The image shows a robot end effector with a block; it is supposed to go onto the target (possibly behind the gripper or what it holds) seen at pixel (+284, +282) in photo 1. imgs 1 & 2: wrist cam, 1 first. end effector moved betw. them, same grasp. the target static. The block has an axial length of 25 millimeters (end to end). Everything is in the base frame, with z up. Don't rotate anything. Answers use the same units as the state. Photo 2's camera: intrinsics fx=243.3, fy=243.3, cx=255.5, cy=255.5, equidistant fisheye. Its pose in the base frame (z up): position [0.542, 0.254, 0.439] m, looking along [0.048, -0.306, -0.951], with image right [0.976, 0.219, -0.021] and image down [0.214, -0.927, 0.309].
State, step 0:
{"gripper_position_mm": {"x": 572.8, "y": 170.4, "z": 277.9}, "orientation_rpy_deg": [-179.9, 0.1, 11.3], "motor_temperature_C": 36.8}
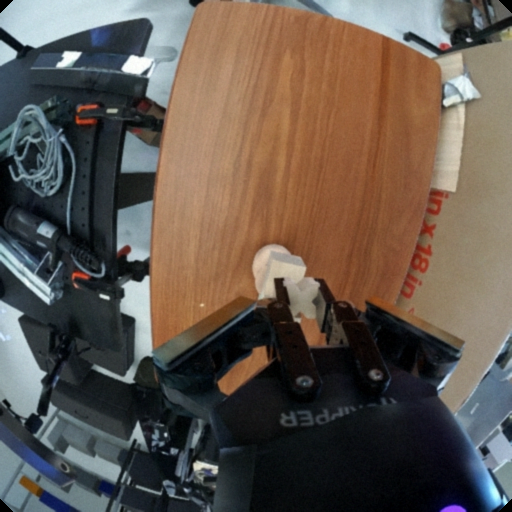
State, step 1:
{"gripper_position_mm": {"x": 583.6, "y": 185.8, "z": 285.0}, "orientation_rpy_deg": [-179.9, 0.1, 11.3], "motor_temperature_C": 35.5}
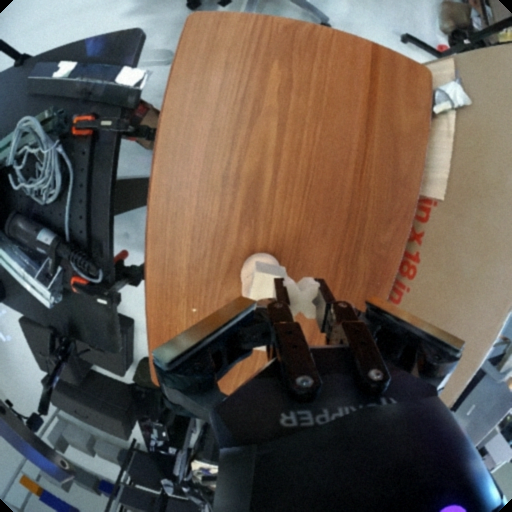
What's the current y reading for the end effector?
185.8 mm

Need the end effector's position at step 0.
{"x": 572.8, "y": 170.4, "z": 277.9}

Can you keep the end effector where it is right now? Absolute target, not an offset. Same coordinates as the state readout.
{"x": 583.6, "y": 185.8, "z": 285.0}

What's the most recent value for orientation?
[-179.9, 0.1, 11.3]
